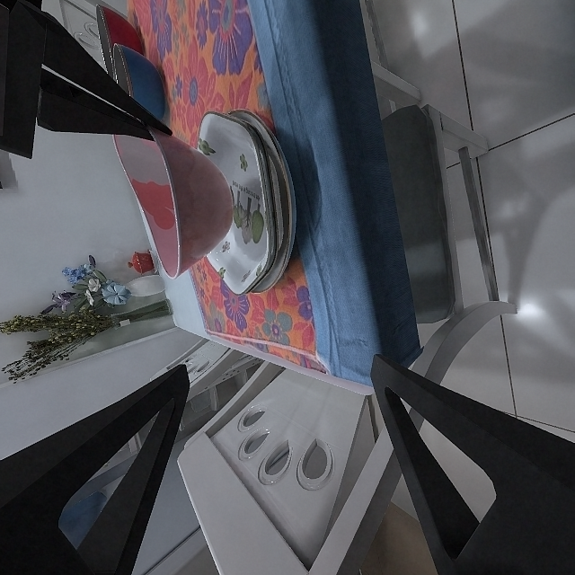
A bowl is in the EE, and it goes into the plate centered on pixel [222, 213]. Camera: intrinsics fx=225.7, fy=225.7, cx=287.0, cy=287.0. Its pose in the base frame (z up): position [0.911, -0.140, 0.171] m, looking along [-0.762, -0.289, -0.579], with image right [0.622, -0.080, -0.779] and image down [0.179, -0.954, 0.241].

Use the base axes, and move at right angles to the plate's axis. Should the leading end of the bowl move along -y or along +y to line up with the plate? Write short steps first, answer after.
Move down in the image ≈ 11.1 mm, along [-0.07, -1.00, 0.00]
Move farther from the camera ≈ 2.2 mm, along [-1.00, 0.07, 0.00]
y: 11.1 × -1.0 + 2.2 × 0.07 = -10.9 mm
So: -y
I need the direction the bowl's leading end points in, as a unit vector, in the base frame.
[-0.01, 0.00, -1.00]
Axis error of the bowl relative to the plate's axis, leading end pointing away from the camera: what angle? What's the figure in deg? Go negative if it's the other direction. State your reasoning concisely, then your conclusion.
If it were straight, the bowl would be seen about 67° from end-on
It's seen about 66° from end-on
Its rear end leans 67 - 66 = 1° closer to the camera, so its leading end points farther from the camera
So: 1
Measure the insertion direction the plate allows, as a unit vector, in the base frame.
[0.00, 0.00, -1.00]
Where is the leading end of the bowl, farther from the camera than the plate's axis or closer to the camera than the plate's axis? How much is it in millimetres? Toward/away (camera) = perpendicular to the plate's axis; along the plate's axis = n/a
Hard to tell from this view: somewhere between 9.0 mm closer and 4.0 mm farther. A closer look or another angle would help.
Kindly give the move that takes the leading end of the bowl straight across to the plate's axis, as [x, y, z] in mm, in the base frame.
[-3.0, -10.9, 0.0]
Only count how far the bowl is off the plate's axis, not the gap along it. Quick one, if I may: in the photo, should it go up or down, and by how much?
Down, 11.1 mm
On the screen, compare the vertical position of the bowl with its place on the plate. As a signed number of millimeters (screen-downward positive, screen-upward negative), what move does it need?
+11.1 mm
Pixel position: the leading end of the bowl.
[219, 203]
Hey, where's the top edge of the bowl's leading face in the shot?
[214, 169]
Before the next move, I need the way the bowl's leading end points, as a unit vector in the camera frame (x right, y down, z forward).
[0.77, -0.25, 0.59]
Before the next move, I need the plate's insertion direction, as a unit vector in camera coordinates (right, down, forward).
[0.78, -0.24, 0.58]
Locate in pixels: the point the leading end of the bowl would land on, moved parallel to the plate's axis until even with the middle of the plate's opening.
[222, 203]
